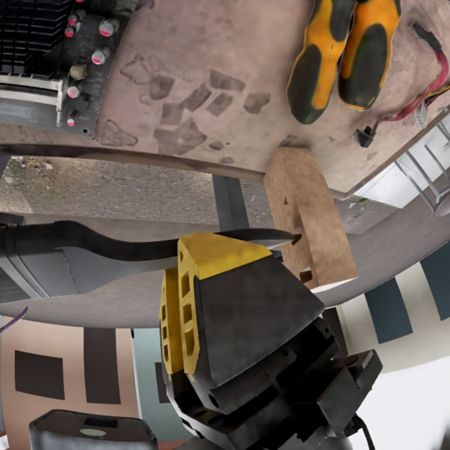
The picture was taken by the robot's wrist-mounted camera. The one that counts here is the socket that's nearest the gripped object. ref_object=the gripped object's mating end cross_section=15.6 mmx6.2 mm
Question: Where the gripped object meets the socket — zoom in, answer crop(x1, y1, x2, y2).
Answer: crop(210, 180, 310, 280)
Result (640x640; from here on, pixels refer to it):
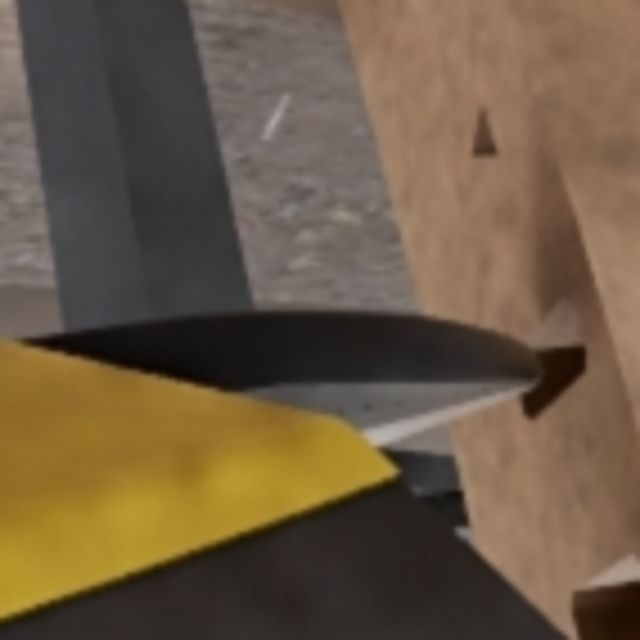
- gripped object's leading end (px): [531, 364]
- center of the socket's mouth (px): [547, 361]
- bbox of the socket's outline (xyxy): [509, 292, 590, 426]
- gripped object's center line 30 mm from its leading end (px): [350, 393]
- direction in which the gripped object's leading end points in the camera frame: [0.83, -0.07, 0.55]
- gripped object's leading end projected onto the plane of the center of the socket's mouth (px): [547, 363]
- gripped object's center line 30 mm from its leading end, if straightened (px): [294, 388]
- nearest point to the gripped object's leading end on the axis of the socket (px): [531, 363]

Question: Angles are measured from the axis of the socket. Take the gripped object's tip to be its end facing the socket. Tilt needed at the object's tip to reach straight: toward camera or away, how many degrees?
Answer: Toward, 23°

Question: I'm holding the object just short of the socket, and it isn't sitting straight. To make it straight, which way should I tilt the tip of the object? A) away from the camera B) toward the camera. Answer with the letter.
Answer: B

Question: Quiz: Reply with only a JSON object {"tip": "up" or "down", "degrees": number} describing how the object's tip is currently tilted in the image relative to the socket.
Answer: {"tip": "up", "degrees": 2}

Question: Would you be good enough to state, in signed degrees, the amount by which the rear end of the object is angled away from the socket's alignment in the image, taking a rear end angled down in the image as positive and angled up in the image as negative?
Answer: +2°

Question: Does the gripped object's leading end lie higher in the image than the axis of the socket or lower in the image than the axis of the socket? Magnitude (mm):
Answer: lower, 0.1 mm

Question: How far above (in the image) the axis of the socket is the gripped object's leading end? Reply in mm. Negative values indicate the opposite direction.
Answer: -0.1
